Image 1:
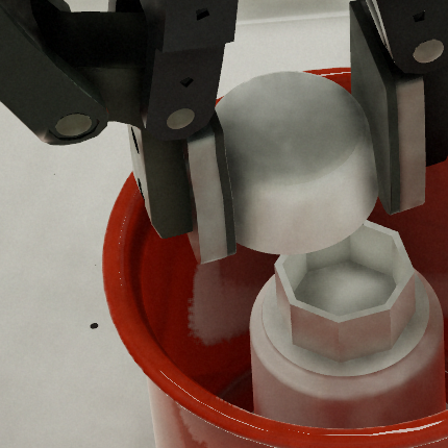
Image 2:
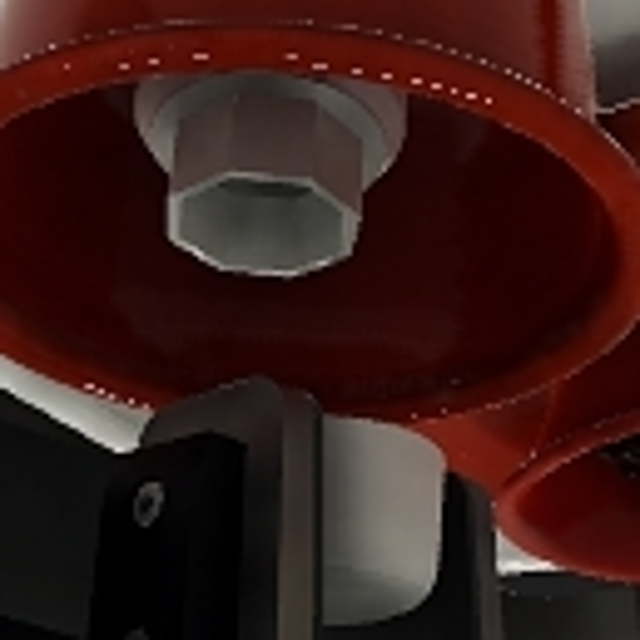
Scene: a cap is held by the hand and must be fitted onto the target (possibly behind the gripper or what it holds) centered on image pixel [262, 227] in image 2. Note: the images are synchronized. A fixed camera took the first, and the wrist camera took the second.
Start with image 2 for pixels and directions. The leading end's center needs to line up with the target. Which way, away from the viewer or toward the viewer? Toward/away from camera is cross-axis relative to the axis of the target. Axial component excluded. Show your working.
Image 2: leading end at (313, 463), target at (262, 227)
Image 1: leading end at (290, 185), target at (345, 267)
Let g be the gap along the axis, d the offset away from image 2's camera, and s the offset to the right in image 2
s ≈ 8.4 mm
In image 2 it looks 28.6 mm out along the axis: 0.85 g + 0.53 d - 0.02 s = 28.6
In image 1 it looks -9.3 mm across the axis (right is positive): -0.9 d - 0.43 s = -9.3
Solving: g = 29.9 mm, d = 6.3 mm
Final answer: toward

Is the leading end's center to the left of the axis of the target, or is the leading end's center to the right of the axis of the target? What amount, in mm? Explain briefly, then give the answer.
Leading end at (313, 463), target at (262, 227)
Gap along the axis ≈ 29.9 mm
Pushed straight on, it lands at (323, 255)
Its miss has a component of 62.8 px to the right
Scale that way ≈ 7.51 px/mm
Offset = 62.8 / 7.51 = 8.4 mm
Final answer: 8.4 mm right
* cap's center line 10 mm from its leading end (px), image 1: (287, 149)
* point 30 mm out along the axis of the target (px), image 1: (341, 162)
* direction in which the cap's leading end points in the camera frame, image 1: [0.06, 0.62, 0.79]
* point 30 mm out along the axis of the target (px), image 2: (244, 442)
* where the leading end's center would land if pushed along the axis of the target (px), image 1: (296, 289)
